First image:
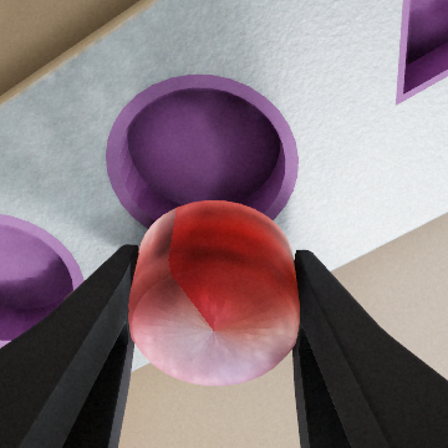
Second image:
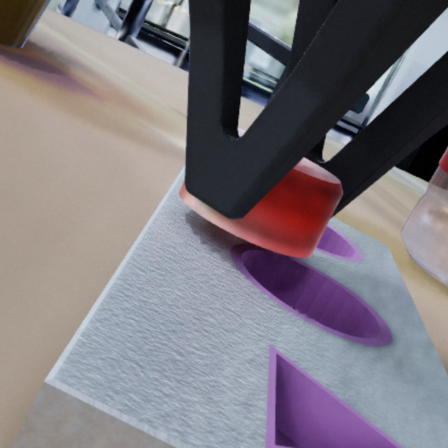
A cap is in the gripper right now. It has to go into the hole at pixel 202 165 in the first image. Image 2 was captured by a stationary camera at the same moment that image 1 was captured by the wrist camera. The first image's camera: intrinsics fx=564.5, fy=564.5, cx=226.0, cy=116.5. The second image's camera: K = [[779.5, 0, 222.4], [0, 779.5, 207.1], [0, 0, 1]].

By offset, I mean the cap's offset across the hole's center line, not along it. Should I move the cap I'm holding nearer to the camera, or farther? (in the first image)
I should move it nearer.

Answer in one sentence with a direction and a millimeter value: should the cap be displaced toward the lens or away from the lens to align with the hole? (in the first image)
It should be displaced 20.5 mm toward the lens.

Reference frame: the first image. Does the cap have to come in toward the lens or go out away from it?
in

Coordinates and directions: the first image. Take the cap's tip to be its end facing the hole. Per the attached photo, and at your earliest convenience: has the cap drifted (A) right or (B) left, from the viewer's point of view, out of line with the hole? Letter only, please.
A

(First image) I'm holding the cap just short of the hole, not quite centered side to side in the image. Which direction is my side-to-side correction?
Leftward.

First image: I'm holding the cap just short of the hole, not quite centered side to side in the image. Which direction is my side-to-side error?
Rightward.

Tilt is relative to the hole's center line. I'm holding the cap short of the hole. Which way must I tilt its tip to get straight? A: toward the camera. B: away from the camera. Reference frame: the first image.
B

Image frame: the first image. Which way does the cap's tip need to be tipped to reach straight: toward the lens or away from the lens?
Away from the lens, by 3°.
